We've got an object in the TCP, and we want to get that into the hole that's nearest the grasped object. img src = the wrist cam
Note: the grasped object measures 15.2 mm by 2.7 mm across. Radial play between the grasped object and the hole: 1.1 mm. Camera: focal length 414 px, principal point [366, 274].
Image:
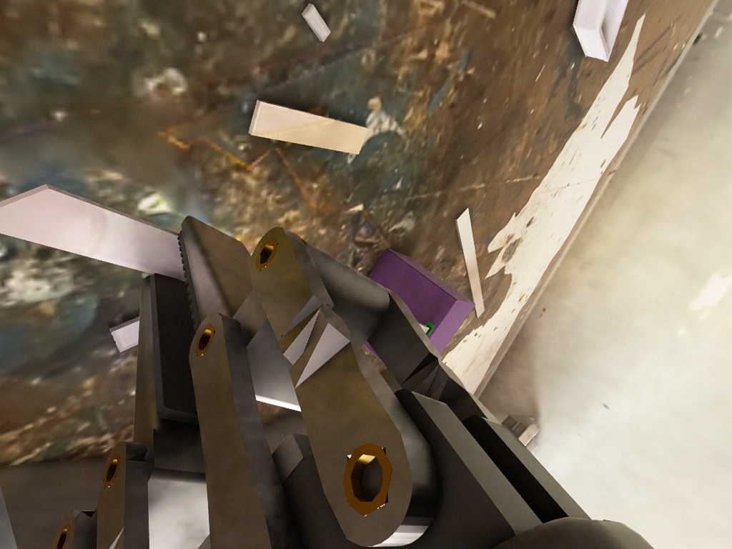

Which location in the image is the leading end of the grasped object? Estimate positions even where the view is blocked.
[421, 335]
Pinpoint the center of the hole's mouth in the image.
[423, 335]
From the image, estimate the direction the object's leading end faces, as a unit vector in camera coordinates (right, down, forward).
[0.52, 0.25, 0.82]
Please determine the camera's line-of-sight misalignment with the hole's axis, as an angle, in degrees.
24°
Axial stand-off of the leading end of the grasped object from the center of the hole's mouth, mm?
2 mm
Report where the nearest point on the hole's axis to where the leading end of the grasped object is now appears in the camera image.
[422, 335]
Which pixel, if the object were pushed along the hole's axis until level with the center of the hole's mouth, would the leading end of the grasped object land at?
[422, 335]
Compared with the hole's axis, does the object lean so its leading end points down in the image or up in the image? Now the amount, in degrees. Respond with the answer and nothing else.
Down, 7°
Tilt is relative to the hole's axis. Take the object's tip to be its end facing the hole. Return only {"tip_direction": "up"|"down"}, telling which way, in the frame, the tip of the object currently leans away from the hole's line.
{"tip_direction": "down"}
